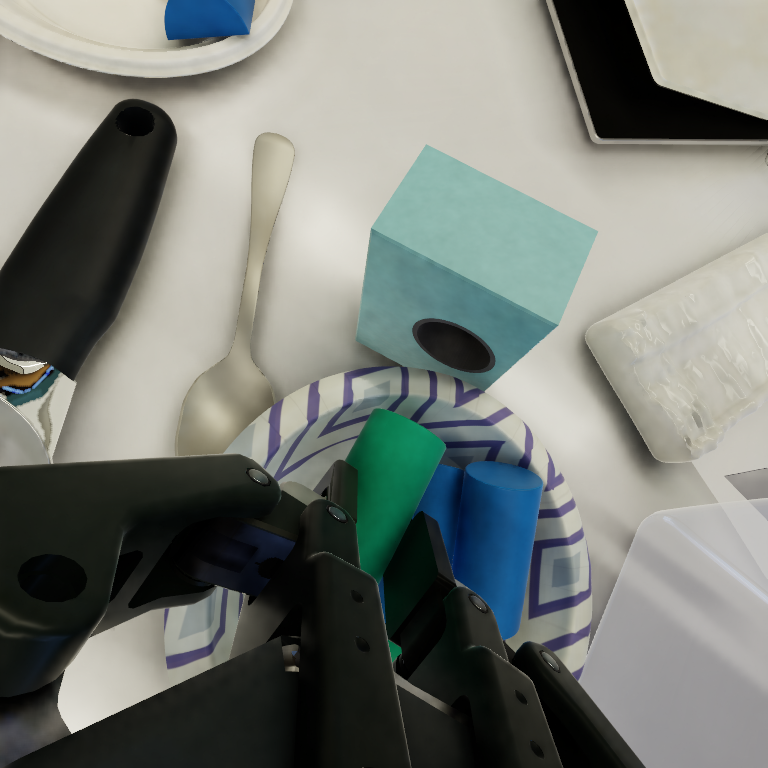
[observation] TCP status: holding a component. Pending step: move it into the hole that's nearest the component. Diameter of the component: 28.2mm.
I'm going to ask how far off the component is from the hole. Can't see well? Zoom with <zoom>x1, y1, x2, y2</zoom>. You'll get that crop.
<zoom>210, 240, 570, 600</zoom>
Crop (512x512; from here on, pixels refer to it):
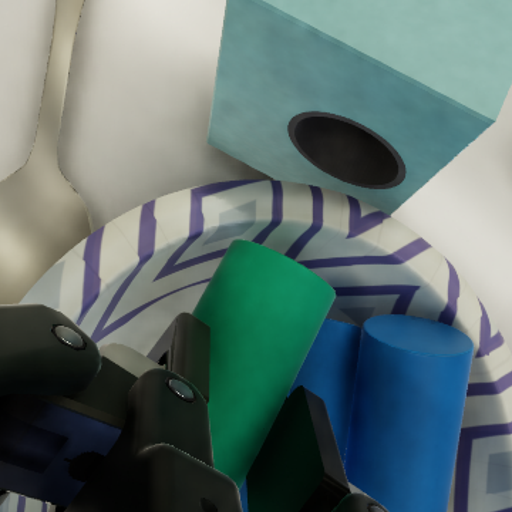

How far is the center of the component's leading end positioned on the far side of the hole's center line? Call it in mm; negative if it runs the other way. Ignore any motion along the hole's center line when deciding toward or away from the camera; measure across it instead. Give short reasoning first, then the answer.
Leading end at x=283, y=268, hole at x=345, y=152
Gap along the axis ≈ 35.2 mm
Pushed straight in, it lands at x=343, y=151
Its miss has a component of 0.2 px further from the camera
Scale that way ≈ 1.79 px/mm
Offset = 0.2 / 1.79 = 0.1 mm
Final answer: 0.1

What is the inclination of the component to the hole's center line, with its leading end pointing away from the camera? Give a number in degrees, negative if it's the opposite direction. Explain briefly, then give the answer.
If it were straight, the component would be seen about 74° from end-on
It's seen about 79° from end-on
Its tail end leans 79 - 74 = 5° further from the camera, so its leading end points nearer to the camera
Final answer: -5
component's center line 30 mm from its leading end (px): x=224, y=381
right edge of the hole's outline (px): x=396, y=177
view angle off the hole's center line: 63°
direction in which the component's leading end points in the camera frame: [0.47, -0.85, 0.25]
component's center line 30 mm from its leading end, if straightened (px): x=225, y=381
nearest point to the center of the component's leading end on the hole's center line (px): x=285, y=268
